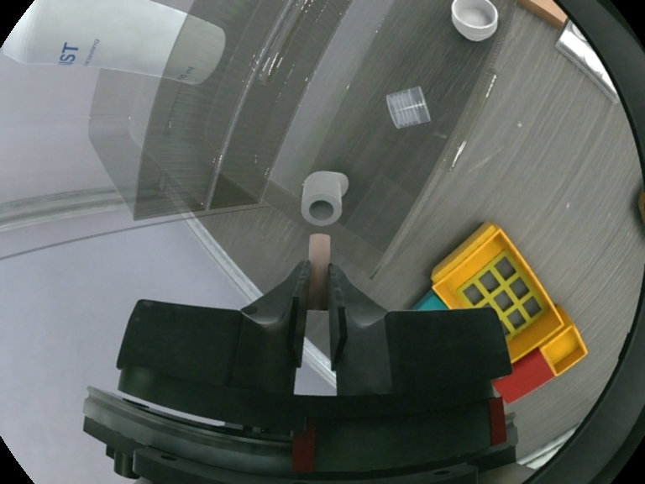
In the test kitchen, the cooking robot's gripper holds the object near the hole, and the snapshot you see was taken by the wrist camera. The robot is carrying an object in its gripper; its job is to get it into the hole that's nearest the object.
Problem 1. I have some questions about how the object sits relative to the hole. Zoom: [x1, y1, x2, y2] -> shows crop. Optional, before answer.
[260, 190, 420, 350]
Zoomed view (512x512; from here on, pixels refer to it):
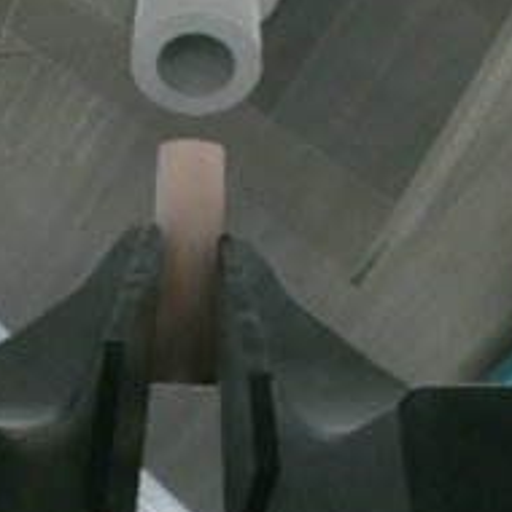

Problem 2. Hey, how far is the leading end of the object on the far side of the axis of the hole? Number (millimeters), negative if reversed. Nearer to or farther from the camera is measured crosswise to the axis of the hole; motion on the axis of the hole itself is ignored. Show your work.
Leading end at [191, 149], hole at [195, 65]
Gap along the axis ≈ 27.0 mm
Pushed straight in, it lands at [193, 64]
Its miss has a component of 1.1 px towards the camera
Scale that way ≈ 3.75 px/mm
Offset = 1.1 / 3.75 = 0.3 mm
So: -0.3

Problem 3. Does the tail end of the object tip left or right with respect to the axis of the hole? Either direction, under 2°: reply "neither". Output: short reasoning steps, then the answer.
Leading end at [191, 149]
30 mm back along its center line: [185, 308]
If it were straight, that would be at [187, 274]
The difference has a component of 1.6 px left
At about 5.86 px/mm, that's 1.6 / 5.86 = 0.3 mm
Its tail end leans asin(0.3 / 30) = 1° that way, so its leading end points right
So: neither

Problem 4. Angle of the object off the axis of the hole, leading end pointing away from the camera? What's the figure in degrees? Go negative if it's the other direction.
-30
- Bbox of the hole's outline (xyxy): [156, 32, 235, 96]
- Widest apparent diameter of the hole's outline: 80 px
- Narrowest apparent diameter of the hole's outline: 63 px
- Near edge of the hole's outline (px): [196, 32]
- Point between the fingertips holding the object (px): [190, 222]
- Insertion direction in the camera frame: [0.01, -0.69, 0.72]
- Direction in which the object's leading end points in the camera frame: [0.03, -0.96, 0.28]
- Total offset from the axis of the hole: 0.5 mm
